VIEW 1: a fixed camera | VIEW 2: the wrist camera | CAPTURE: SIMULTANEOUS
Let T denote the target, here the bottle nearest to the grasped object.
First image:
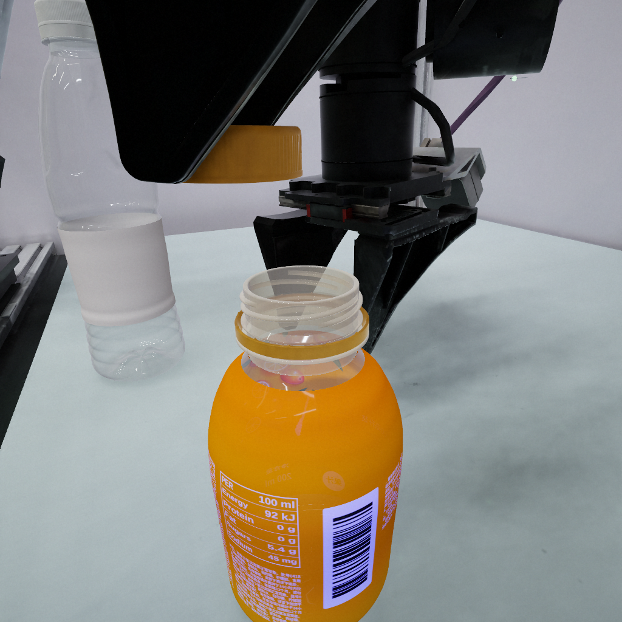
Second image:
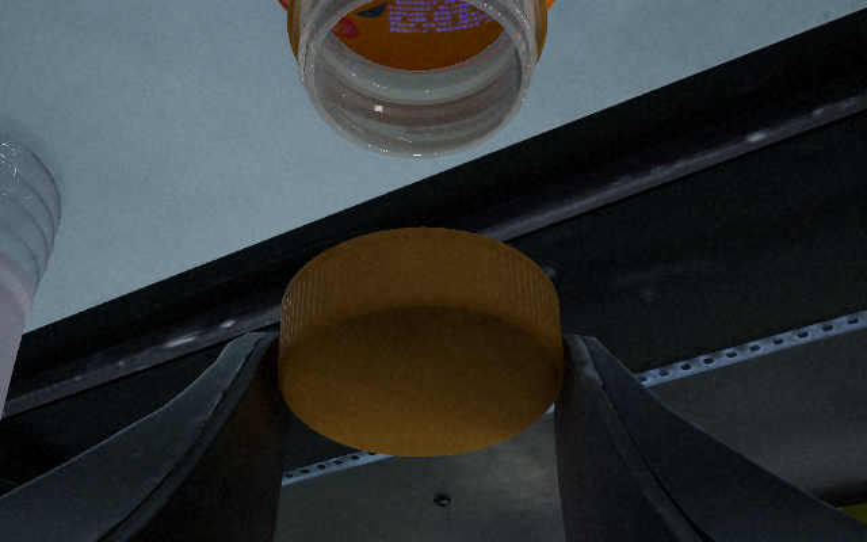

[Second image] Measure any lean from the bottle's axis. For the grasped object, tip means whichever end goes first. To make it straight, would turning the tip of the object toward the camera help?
Yes

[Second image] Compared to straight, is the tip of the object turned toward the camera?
No

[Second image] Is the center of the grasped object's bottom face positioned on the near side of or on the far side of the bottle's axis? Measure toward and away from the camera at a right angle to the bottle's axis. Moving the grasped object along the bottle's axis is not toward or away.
Far side
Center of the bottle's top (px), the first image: [301, 281]
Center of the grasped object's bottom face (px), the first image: [227, 174]
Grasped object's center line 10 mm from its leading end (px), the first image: [225, 133]
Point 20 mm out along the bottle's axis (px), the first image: [298, 211]
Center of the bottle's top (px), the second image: [417, 80]
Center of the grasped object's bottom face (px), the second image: [420, 319]
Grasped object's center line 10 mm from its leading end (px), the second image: [421, 378]
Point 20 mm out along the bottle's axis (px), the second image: [417, 181]
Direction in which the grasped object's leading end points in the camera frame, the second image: [-0.02, -0.77, 0.64]
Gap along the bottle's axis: 29.7 mm
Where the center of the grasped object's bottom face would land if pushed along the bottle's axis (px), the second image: [420, 168]
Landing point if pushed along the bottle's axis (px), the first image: [237, 280]
